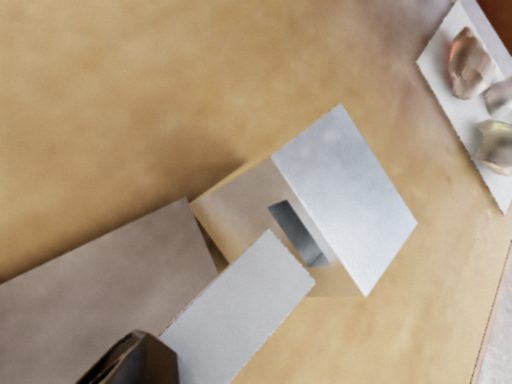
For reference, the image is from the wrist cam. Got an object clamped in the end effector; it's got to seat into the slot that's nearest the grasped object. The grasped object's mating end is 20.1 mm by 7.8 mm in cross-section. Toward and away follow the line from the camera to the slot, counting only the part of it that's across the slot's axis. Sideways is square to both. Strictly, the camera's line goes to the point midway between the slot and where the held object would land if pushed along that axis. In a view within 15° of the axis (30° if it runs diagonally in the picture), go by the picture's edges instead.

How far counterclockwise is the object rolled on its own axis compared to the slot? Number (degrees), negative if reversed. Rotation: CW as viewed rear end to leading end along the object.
13

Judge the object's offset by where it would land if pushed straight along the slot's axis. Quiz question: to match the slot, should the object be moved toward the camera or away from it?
Toward it

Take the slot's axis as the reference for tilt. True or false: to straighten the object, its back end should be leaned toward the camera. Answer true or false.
true

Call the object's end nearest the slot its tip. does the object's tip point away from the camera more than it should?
no

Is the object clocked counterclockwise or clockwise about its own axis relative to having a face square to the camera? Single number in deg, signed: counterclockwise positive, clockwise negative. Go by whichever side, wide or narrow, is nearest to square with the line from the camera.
-7

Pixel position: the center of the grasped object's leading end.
[288, 256]

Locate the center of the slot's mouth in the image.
[298, 235]

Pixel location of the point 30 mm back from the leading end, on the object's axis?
[211, 335]

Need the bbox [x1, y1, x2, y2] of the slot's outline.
[266, 199, 331, 267]

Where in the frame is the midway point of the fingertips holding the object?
[166, 378]

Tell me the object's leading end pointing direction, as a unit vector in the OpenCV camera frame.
[0.68, -0.59, 0.43]

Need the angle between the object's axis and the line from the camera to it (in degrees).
68°

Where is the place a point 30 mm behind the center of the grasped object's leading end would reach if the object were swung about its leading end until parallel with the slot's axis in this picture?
[214, 333]

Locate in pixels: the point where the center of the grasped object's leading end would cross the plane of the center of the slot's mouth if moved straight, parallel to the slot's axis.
[297, 246]
